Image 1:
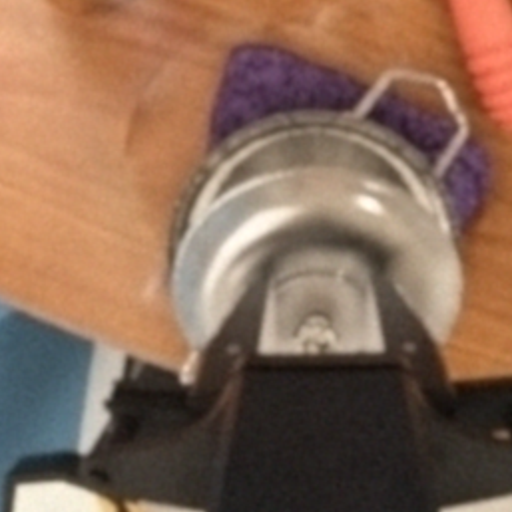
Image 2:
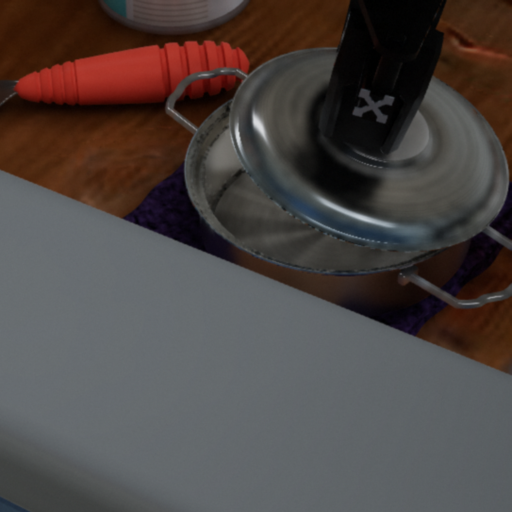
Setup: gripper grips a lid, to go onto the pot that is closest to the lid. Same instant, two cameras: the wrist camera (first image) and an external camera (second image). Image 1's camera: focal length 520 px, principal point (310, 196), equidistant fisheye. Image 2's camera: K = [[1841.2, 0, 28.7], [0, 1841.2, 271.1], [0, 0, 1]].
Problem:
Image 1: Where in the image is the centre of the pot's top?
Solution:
(313, 265)
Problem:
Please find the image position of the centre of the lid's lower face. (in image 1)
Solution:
(316, 302)
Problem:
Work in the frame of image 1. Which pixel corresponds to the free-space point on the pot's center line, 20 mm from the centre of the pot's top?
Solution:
(313, 284)
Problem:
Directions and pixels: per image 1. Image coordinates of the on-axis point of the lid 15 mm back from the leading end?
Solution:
(316, 331)
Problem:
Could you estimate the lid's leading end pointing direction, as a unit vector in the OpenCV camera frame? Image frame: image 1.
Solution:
[0.01, -0.40, 0.91]
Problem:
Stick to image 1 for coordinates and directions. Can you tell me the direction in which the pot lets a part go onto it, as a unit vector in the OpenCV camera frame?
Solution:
[0.01, -0.17, 0.99]
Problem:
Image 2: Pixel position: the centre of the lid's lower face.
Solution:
(368, 146)
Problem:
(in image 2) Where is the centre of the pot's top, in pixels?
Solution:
(338, 170)
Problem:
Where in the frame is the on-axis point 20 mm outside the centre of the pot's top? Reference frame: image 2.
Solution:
(340, 125)
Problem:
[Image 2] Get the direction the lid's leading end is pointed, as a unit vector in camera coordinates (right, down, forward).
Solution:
[-0.16, 0.66, 0.74]
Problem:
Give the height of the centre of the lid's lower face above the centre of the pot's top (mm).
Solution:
11 mm
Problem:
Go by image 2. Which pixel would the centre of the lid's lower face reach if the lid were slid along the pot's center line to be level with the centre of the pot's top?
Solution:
(366, 172)
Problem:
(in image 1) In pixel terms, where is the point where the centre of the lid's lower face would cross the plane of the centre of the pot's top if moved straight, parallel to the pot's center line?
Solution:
(316, 290)
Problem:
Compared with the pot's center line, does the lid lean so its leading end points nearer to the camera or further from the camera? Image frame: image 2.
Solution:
further
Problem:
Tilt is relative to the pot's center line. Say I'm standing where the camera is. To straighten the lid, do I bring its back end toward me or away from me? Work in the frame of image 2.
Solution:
Away
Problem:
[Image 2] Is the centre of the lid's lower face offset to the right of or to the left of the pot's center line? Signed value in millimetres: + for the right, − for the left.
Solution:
+10
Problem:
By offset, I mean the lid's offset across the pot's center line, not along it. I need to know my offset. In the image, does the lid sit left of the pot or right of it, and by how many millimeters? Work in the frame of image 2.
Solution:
Right of it, 10 mm
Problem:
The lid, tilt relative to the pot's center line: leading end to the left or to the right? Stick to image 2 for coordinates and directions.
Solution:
left
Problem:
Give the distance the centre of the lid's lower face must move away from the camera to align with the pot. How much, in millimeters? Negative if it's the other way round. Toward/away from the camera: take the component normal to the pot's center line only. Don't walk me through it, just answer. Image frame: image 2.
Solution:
0
